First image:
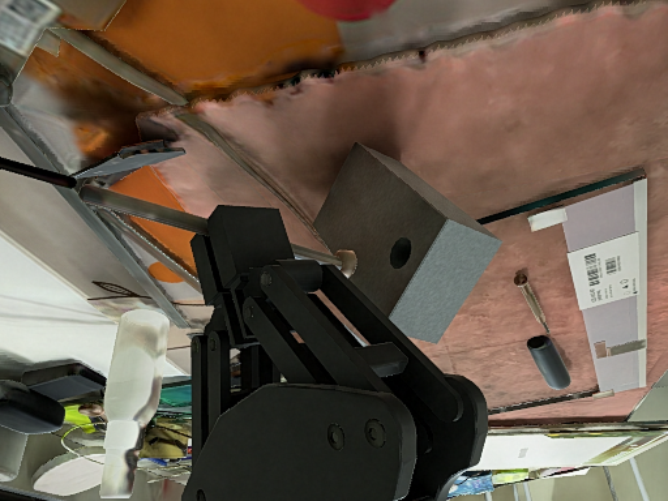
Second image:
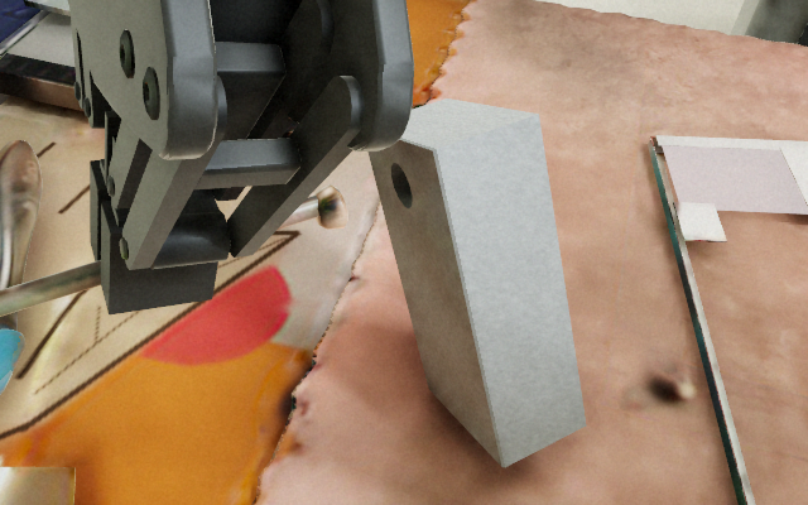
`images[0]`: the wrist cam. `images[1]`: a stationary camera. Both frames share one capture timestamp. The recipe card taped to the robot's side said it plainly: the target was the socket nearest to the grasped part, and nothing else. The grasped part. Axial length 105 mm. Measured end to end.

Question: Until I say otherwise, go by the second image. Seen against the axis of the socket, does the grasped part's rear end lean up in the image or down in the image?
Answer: Up

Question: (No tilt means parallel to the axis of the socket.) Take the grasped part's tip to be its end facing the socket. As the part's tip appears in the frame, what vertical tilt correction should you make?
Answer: Tip tilted up

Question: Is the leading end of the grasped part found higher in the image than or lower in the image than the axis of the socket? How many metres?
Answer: 0.000 m

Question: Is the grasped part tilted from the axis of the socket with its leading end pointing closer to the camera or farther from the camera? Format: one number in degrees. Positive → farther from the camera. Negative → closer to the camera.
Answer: 1

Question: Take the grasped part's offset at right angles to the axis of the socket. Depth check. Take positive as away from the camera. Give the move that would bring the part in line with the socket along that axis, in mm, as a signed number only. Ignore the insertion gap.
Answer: +9

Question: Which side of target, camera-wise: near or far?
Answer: Near.

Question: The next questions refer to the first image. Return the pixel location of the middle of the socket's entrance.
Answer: (400, 252)

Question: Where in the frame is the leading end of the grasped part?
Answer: (350, 265)

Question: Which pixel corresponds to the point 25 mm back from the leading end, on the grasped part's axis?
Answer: (278, 245)

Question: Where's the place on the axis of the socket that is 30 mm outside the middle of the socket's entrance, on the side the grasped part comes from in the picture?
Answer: (321, 225)

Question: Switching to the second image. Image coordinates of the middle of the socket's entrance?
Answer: (401, 185)

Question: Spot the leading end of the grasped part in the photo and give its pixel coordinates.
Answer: (341, 204)

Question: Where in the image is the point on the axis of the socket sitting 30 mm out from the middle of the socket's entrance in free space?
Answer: (274, 230)

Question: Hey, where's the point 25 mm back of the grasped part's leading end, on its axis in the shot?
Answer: (222, 242)

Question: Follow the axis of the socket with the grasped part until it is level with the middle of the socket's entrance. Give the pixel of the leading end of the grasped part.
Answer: (413, 179)

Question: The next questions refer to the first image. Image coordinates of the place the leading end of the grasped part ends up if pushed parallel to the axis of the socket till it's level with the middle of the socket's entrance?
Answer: (391, 279)

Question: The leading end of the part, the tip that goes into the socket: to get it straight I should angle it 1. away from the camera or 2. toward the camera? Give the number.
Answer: 2
